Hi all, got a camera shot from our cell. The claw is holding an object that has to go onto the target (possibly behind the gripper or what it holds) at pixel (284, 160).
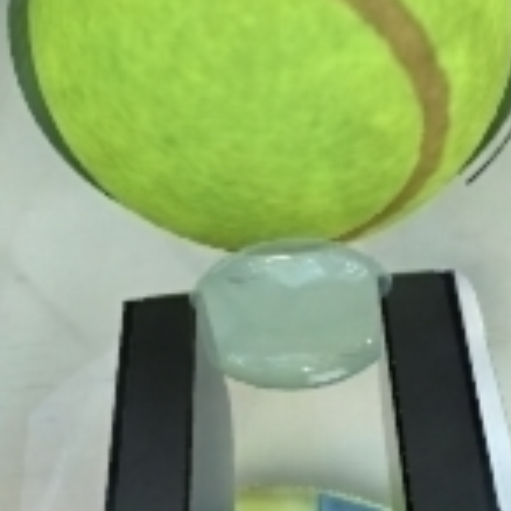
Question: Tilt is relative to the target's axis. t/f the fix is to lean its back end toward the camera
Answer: true
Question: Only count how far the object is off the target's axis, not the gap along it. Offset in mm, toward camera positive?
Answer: -3.7 mm
